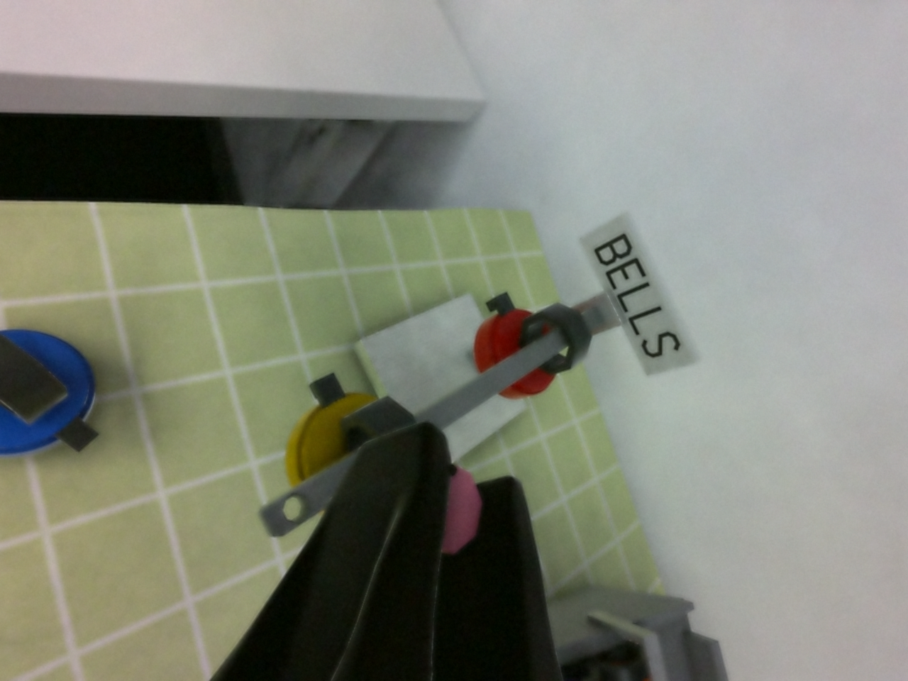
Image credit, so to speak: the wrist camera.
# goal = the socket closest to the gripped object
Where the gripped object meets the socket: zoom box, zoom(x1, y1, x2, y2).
zoom(250, 470, 350, 570)
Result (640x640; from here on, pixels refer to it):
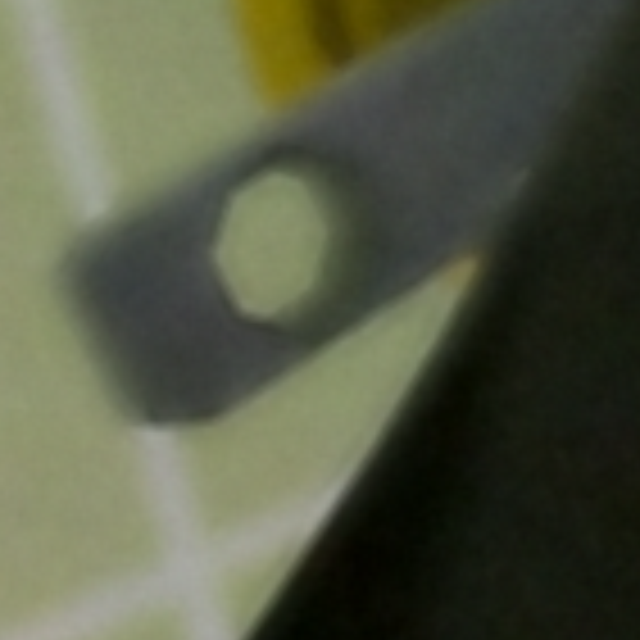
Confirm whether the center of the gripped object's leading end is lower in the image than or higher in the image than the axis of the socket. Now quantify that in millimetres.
0 mm
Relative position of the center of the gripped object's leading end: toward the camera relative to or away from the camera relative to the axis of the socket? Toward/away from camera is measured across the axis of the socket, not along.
away
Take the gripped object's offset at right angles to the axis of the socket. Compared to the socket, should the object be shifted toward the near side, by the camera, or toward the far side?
Toward the near side, 4 mm.
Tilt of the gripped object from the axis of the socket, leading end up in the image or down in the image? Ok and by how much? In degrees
Unclear from this view: probably between 7 degrees up and 22 degrees down. A closer look or another angle would help.
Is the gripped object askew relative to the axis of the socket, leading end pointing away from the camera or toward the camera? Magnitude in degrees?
Can't tell exactly from this view: probably between 12 degrees toward and 16 degrees away. I'd look again from closer, or from another side.
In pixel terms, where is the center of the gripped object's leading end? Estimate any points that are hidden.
[490, 224]
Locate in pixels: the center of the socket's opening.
[298, 242]
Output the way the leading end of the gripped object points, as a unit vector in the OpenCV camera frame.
[-0.67, 0.24, 0.70]
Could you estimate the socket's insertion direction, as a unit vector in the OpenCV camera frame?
[-0.57, 0.28, 0.77]
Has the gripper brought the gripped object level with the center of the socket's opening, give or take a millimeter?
no
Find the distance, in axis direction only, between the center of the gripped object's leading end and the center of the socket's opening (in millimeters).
13 mm
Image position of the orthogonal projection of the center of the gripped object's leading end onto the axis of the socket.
[402, 238]
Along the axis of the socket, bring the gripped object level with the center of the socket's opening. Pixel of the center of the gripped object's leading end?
[382, 229]
